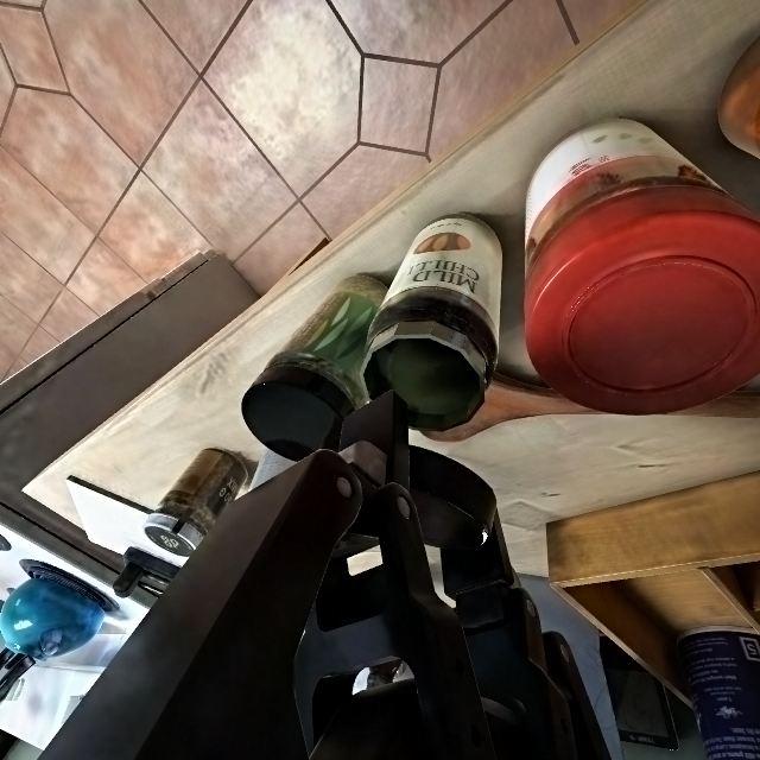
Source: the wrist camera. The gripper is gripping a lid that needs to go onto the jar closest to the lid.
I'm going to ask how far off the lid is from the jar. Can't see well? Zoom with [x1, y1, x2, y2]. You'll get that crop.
[300, 220, 630, 550]
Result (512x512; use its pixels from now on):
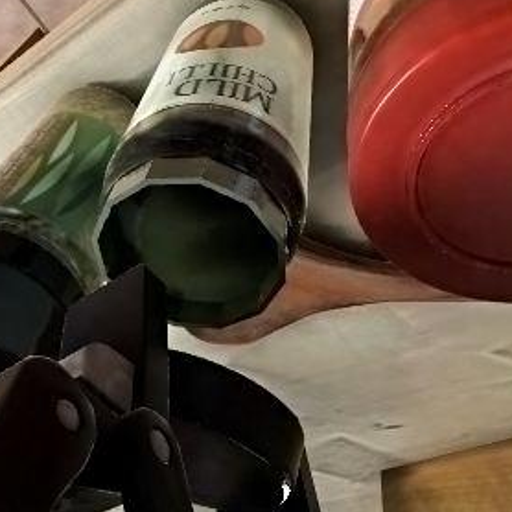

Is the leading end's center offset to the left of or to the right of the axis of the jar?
right

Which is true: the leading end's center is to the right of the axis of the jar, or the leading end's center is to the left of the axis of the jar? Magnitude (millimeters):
right, 8 mm
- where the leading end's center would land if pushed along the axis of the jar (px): (203, 335)
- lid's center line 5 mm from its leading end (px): (180, 430)

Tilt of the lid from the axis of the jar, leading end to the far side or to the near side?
near side

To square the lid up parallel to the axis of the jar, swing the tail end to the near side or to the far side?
near side

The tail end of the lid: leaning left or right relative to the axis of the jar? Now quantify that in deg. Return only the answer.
left, 5 degrees

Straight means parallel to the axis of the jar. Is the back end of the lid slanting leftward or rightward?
It slants leftward.

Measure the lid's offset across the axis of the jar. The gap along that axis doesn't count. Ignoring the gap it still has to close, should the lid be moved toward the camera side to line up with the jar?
Yes
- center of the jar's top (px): (186, 259)
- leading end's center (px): (187, 409)
